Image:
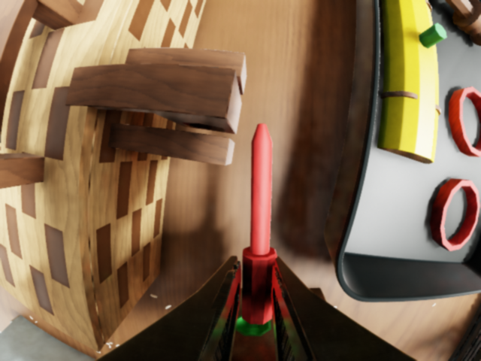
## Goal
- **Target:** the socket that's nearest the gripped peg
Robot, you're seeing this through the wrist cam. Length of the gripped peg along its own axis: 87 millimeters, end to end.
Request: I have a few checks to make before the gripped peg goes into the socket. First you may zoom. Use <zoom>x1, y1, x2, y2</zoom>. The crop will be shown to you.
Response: <zoom>190, 190, 360, 360</zoom>
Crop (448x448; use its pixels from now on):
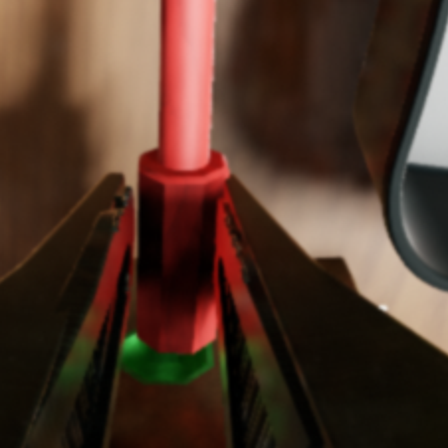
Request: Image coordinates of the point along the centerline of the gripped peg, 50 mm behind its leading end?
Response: (185, 75)
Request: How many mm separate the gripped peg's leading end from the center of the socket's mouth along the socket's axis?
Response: 7.2 mm
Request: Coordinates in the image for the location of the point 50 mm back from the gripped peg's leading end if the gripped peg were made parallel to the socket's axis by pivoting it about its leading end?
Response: (190, 73)
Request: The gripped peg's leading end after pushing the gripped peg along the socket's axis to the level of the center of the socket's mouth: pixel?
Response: (173, 358)
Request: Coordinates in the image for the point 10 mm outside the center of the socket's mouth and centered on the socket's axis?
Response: (167, 313)
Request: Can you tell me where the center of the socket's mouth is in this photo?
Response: (164, 352)
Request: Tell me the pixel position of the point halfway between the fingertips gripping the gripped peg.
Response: (180, 201)
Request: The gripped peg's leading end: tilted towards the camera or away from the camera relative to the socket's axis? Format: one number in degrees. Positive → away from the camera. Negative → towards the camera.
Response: 1.2
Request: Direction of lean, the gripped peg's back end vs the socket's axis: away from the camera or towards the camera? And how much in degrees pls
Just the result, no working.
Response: Towards, 1.2°
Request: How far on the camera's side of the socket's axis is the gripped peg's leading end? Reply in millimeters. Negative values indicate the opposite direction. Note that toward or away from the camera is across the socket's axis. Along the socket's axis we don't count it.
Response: 1.8
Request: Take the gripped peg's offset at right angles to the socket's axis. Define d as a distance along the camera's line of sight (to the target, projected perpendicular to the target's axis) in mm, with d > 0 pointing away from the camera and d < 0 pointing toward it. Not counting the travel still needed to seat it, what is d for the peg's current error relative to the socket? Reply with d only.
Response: -1.8
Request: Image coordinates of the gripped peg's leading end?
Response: (175, 331)
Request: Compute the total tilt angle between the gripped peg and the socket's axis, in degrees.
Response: 1.5°
